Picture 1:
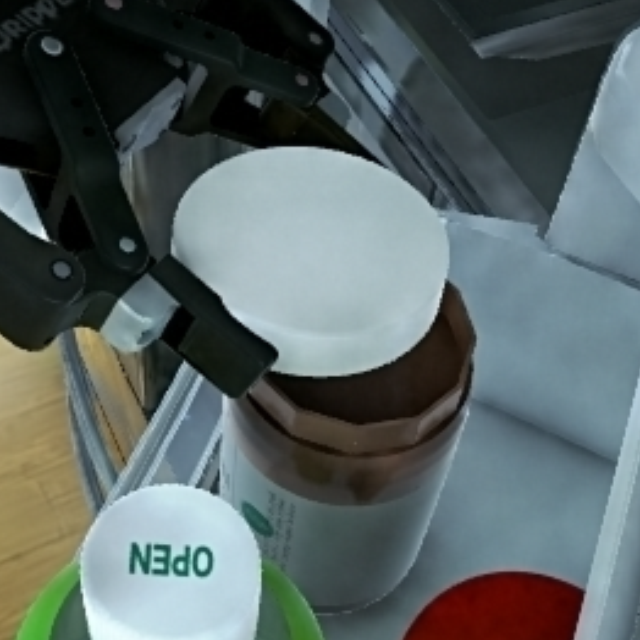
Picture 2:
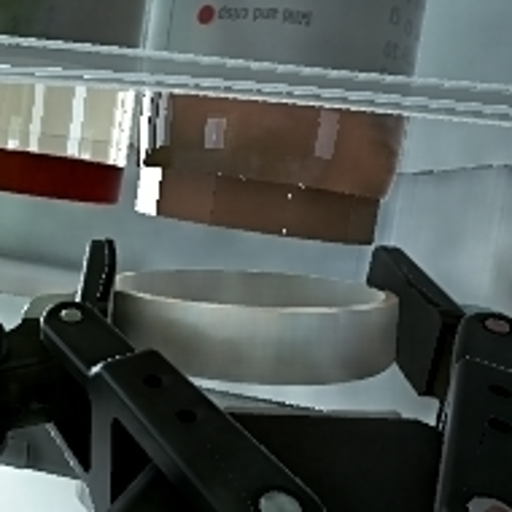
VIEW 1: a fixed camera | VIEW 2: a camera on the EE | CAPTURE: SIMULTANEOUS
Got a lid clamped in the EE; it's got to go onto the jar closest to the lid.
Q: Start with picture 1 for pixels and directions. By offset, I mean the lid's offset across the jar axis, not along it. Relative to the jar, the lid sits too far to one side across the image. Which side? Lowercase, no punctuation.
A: left

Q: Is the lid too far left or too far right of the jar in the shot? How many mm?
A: Left, 17 mm

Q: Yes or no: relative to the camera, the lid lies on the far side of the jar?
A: Yes

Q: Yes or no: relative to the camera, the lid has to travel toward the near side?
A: Yes

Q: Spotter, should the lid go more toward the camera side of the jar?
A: Yes

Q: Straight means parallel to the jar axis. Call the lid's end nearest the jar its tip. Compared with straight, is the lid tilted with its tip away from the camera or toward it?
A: It's tilted with its tip toward the camera.

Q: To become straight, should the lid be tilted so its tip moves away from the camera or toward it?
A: It should be tilted so its tip moves away from the camera.

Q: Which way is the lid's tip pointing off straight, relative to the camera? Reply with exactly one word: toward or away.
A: toward
